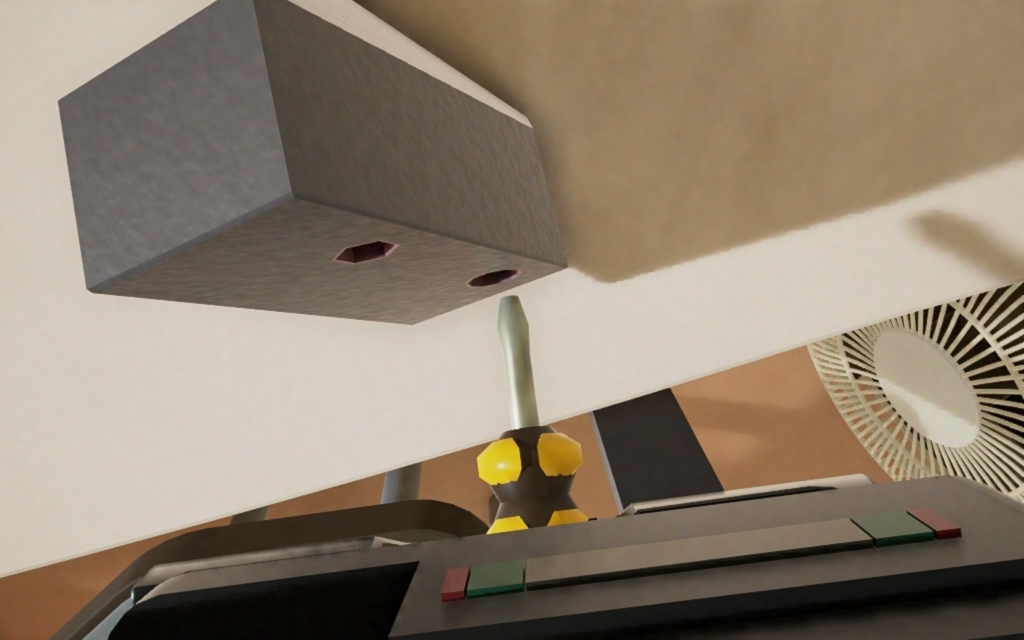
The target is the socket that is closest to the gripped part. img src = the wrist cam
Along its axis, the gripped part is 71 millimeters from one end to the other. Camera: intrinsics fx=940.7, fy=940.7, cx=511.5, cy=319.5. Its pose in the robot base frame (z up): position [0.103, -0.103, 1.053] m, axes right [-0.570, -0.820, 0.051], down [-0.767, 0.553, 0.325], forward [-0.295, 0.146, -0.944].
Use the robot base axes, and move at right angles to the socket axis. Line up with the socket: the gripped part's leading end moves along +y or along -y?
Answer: +y
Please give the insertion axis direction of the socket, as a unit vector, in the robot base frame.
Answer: [0.81, -0.31, -0.50]
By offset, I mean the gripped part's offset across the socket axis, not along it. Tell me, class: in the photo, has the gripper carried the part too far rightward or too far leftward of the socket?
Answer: It has carried it too far rightward.
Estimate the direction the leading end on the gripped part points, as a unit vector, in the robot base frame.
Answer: [0.75, -0.40, -0.53]
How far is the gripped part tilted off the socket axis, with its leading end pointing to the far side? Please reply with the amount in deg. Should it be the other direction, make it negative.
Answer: 2
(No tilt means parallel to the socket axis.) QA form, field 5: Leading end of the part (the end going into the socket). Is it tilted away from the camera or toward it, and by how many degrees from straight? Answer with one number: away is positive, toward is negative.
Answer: 2°
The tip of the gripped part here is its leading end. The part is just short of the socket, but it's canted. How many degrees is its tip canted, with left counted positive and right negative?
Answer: -6°
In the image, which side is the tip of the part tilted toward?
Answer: Right
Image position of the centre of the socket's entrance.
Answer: (493, 278)
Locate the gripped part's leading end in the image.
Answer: (509, 297)
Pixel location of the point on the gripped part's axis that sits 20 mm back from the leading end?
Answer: (525, 416)
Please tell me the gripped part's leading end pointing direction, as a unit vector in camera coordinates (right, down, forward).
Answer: [-0.13, -0.97, 0.22]
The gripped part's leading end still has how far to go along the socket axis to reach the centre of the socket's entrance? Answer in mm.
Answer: 4 mm
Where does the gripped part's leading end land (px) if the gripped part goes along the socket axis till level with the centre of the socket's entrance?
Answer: (503, 276)
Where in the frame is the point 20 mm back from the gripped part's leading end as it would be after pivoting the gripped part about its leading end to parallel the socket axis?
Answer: (537, 414)
